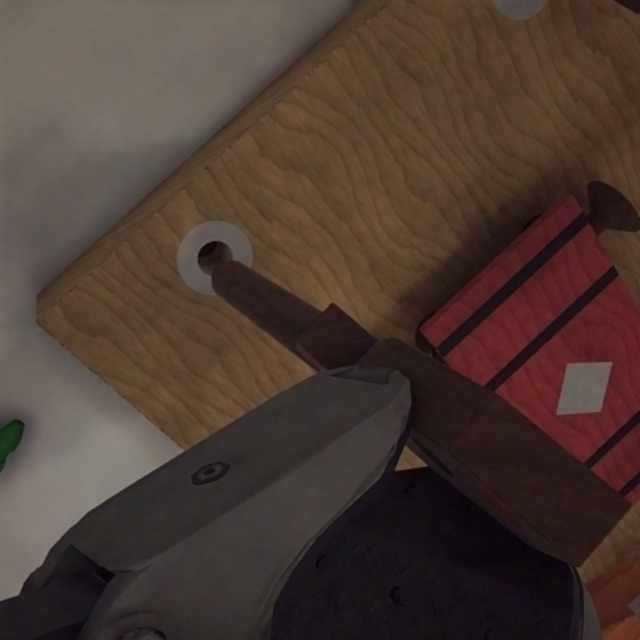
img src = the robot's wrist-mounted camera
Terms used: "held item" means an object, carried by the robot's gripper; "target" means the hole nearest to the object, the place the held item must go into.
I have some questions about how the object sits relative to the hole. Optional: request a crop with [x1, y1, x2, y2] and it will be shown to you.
[140, 200, 270, 330]
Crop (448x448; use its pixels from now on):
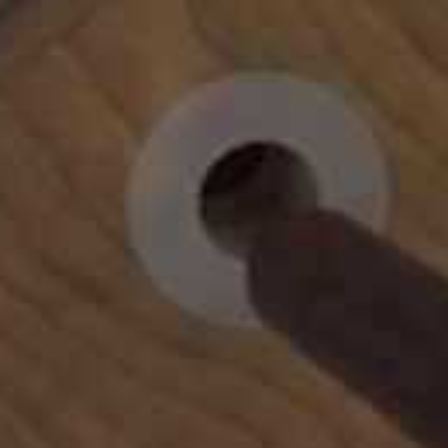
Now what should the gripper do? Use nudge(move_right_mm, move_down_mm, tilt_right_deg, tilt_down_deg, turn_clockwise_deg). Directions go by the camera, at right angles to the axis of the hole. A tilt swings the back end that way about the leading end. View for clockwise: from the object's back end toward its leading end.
nudge(2.8, 2.3, -6, 2, 0)
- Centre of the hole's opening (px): (260,202)
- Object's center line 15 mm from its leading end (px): (360,308)
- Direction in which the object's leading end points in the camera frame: [-0.43, -0.27, 0.86]
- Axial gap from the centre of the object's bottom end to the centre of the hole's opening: 28.0 mm
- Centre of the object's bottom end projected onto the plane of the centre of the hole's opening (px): (228,180)
